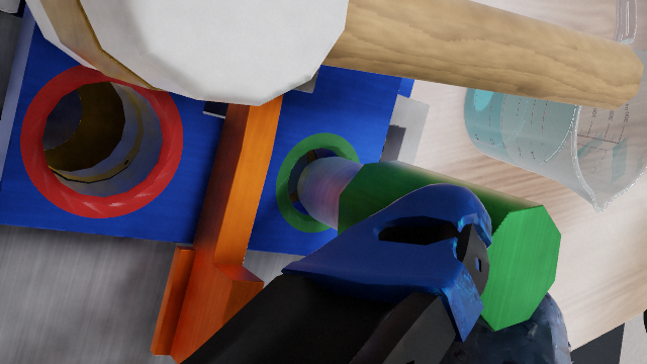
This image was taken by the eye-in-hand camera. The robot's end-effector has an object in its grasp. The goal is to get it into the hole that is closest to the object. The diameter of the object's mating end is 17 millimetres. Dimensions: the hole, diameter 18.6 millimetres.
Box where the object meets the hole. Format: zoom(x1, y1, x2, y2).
zoom(260, 90, 440, 270)
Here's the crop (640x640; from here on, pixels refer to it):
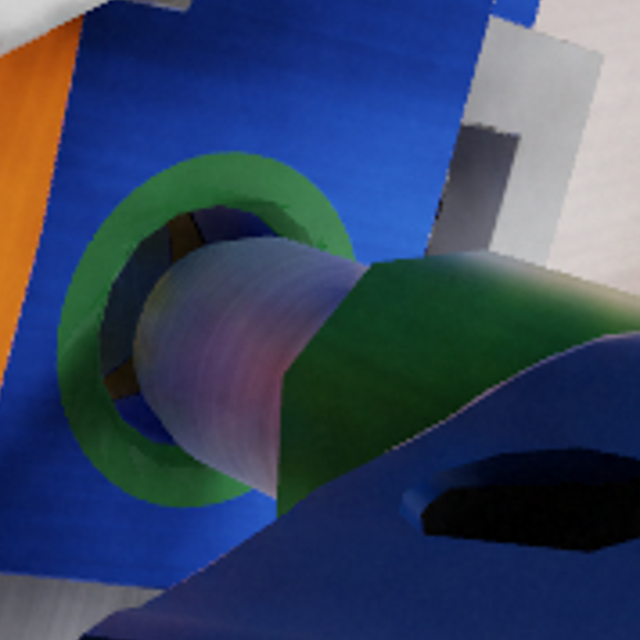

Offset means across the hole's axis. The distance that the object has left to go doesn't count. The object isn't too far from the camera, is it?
No, it isn't.

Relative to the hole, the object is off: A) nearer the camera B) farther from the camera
A
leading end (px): [216, 338]
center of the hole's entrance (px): [215, 333]
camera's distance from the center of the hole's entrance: 16.0 cm
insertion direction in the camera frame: [-0.56, -0.22, 0.80]
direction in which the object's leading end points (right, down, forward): [-0.55, -0.23, 0.80]
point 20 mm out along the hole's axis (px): [381, 400]
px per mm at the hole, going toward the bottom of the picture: 13.5
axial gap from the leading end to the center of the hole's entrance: 2.5 mm
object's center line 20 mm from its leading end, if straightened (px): [387, 408]
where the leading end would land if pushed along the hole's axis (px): [197, 330]
